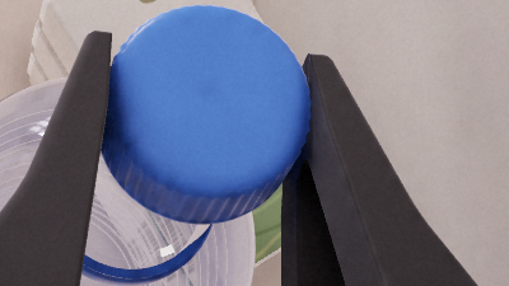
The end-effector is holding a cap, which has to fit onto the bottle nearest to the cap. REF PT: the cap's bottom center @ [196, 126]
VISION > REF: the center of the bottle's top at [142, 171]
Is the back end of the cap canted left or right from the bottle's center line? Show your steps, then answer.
Bottom at [196, 126]
10 mm back along its center line: [207, 102]
If it were straight, that would be at [214, 105]
The difference has a component of 6.1 px left
At about 7.02 px/mm, that's 6.1 / 7.02 = 0.9 mm
Its back end leans asin(0.9 / 10) = 5° that way, so its bottom points right
Answer: Left
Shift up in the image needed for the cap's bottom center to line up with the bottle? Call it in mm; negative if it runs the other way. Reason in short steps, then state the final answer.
Bottom at [196, 126], bottle at [142, 171]
Gap along the axis ≈ 5.8 mm
Pushed straight on, it lands at [187, 137]
Its miss has a component of 36.1 px up in the image
Scale that way ≈ 6.38 px/mm
Offset = 36.1 / 6.38 = 5.7 mm
Answer: -5.7
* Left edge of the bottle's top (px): [56, 166]
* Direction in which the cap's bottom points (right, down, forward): [-0.12, 0.41, 0.91]
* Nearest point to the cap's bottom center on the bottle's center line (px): [150, 161]
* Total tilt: 6°
